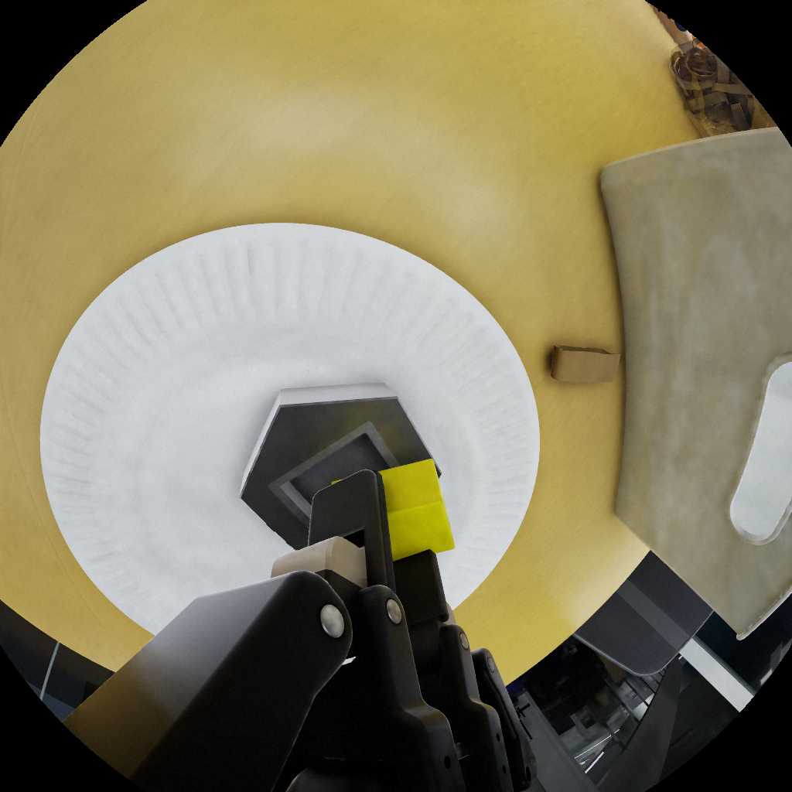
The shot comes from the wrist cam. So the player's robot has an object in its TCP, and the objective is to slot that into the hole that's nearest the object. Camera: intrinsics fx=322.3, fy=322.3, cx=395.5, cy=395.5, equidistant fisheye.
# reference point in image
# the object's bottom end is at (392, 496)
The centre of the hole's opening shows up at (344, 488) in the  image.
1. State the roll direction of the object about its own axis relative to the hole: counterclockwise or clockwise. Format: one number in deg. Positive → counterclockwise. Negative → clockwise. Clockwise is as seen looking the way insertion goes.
-11.0

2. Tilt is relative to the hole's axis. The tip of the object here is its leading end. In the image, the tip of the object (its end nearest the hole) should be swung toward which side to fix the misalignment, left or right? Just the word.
left

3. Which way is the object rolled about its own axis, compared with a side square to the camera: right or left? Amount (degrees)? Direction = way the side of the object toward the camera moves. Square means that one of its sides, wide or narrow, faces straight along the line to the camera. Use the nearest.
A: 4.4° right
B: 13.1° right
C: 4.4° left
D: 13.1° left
D

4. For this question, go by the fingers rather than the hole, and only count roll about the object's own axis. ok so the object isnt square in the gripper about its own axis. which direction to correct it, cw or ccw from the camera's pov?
ccw

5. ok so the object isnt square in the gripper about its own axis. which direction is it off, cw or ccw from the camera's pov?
cw

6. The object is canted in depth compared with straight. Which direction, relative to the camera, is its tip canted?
Toward the camera

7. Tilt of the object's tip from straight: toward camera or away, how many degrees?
Toward, 9.3°
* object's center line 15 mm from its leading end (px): (394, 533)
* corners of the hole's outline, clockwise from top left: (279, 486), (365, 431), (404, 488), (327, 536)
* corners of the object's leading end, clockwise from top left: (330, 480), (432, 457), (446, 508), (359, 527)
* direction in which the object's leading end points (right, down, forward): [-0.06, -0.52, 0.85]
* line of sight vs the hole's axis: 35.3°
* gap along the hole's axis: 10.7 mm
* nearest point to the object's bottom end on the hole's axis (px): (349, 507)
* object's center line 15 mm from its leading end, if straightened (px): (406, 525)
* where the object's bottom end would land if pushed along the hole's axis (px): (383, 479)
